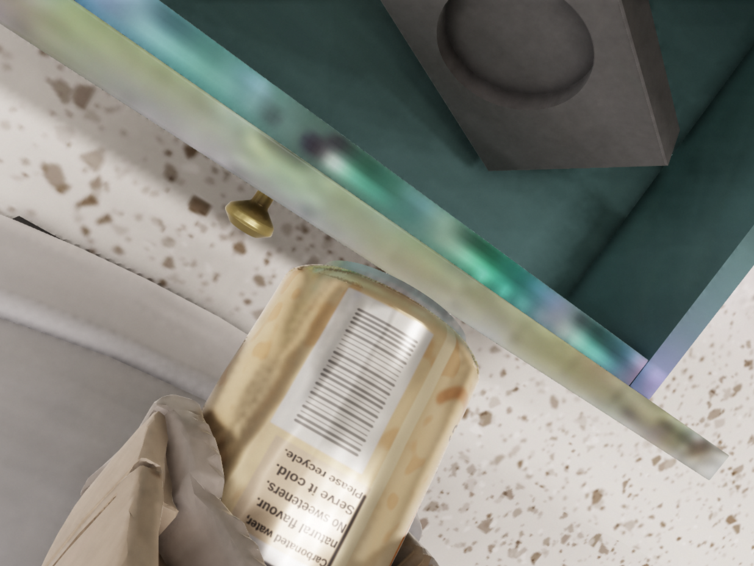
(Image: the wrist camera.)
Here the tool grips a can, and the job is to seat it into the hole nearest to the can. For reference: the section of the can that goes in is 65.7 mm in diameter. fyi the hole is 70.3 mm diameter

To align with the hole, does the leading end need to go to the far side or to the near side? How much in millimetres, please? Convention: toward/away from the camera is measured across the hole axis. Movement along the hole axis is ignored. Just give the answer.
far side, 33 mm
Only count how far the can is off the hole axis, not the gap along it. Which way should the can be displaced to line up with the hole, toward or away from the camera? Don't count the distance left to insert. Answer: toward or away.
away
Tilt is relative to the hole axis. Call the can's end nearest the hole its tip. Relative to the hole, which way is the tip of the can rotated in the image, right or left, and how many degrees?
Right, 3 degrees
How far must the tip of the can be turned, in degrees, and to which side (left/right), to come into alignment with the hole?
3 degrees, left
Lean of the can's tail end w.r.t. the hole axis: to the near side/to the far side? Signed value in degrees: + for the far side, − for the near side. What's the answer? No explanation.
0
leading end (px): (393, 305)
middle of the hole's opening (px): (511, 52)
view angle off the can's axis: 73°
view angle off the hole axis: 46°
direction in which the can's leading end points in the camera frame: [0.48, -0.83, 0.28]
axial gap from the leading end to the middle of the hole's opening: 137 mm
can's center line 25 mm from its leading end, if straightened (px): (359, 378)
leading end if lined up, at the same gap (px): (380, 326)
